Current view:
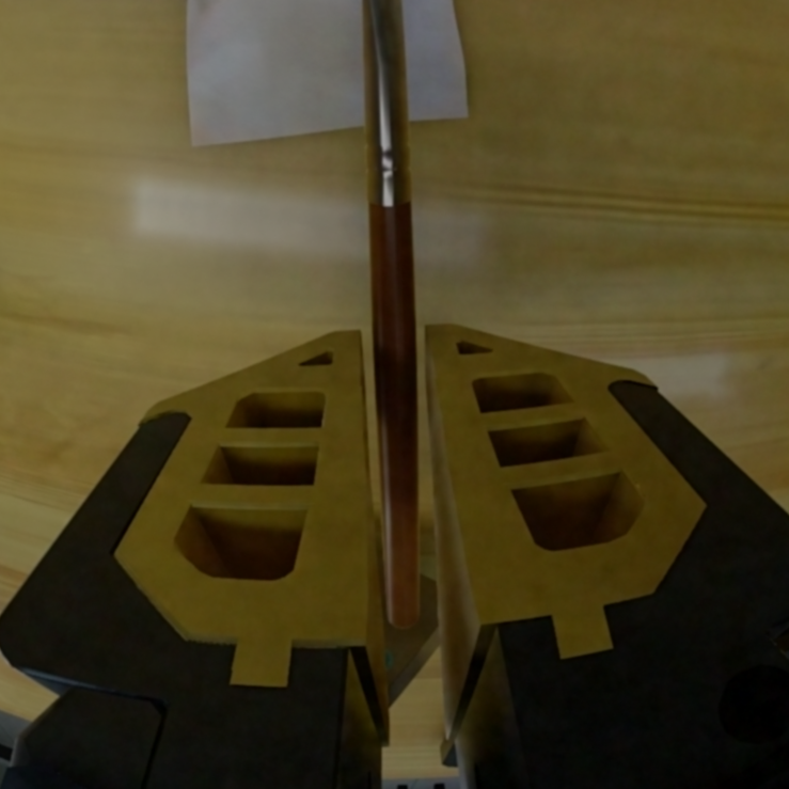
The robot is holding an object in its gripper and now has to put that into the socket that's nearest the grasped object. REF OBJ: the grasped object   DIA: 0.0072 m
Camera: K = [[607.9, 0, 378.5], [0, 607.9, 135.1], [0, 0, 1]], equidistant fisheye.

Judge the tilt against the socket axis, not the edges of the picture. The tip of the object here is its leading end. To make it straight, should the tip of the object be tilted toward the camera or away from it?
The tip should be tilted 5° toward the camera.

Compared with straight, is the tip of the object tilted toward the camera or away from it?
The tip is tilted 5° away from the camera.

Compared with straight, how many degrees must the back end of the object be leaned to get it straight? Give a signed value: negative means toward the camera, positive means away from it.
+5°

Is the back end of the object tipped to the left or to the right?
left

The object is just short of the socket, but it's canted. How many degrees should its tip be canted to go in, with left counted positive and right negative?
+8°

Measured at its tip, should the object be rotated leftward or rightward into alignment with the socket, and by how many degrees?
Leftward, 8°

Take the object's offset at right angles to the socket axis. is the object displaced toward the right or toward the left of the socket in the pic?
toward the right

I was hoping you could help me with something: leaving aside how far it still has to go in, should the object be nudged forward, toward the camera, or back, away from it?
forward

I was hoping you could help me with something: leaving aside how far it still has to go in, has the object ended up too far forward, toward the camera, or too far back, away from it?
back
